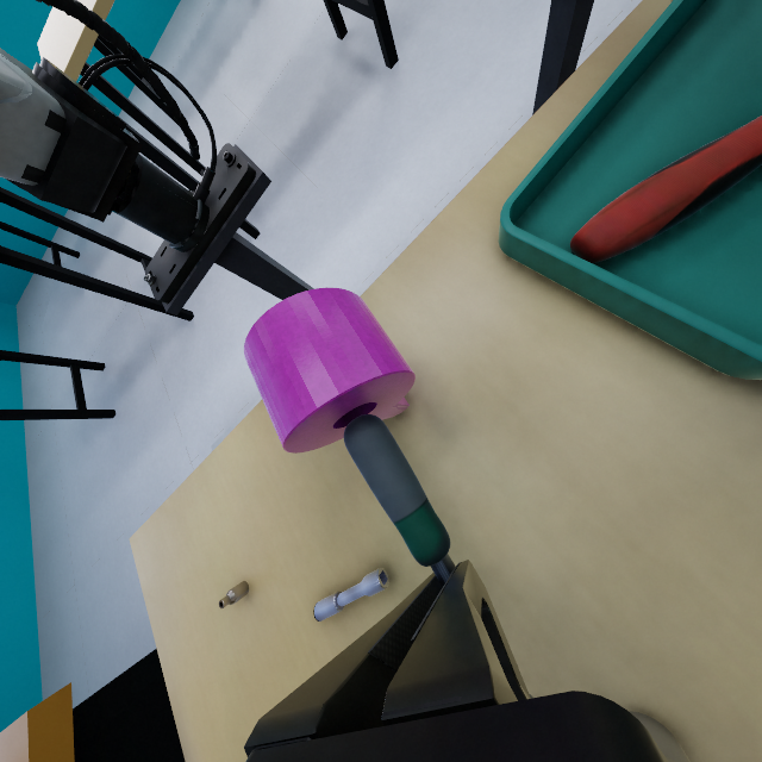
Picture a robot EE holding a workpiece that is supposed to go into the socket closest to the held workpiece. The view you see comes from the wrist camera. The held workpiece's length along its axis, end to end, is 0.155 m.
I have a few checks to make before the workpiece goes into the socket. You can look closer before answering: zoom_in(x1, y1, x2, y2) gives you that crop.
zoom_in(280, 350, 540, 610)
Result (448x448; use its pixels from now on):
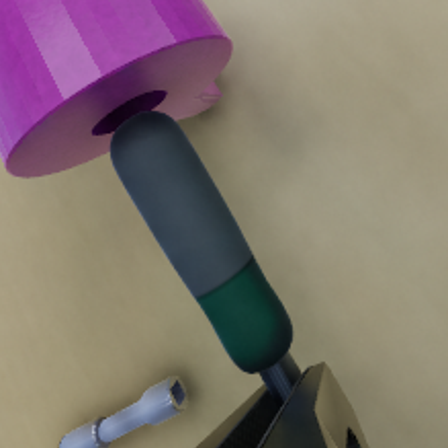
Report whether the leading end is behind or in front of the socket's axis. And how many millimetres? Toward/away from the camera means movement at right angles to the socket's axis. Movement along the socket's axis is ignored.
Can't tell exactly from this view: somewhere between 7 mm in front and 4 mm behind. A closer look or another angle would help.
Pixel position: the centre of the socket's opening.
(130, 113)
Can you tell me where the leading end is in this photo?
(131, 118)
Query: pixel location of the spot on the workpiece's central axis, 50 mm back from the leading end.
(225, 282)
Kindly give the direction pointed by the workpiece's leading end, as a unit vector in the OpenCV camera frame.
[-0.52, -0.80, 0.30]
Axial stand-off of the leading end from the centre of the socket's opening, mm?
2 mm
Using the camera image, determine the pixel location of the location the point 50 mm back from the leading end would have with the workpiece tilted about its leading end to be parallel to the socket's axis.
(223, 284)
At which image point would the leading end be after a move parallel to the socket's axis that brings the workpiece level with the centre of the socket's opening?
(128, 112)
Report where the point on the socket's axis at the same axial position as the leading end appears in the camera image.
(133, 119)
